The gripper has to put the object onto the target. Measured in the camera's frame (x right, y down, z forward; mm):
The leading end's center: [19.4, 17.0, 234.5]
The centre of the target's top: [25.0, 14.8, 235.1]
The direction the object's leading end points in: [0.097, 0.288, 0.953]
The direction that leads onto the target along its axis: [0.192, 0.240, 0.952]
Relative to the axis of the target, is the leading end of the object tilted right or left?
Left
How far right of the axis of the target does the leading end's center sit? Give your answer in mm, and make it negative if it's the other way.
-5.5
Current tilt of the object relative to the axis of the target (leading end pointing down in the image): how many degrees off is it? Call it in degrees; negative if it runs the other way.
2.7
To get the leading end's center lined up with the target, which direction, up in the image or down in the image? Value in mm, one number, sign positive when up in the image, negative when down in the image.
2.3
